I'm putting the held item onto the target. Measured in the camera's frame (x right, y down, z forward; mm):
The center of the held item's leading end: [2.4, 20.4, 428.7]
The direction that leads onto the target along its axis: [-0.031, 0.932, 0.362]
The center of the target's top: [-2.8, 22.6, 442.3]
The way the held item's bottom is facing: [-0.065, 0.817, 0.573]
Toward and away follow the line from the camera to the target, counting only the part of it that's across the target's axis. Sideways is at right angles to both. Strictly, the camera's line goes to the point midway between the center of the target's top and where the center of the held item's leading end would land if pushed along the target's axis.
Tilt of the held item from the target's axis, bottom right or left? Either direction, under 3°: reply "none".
none
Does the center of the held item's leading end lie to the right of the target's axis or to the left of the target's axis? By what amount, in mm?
right, 5.1 mm
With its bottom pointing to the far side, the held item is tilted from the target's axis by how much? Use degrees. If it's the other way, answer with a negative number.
14
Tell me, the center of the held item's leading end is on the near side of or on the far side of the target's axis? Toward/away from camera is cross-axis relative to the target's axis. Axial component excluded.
near side
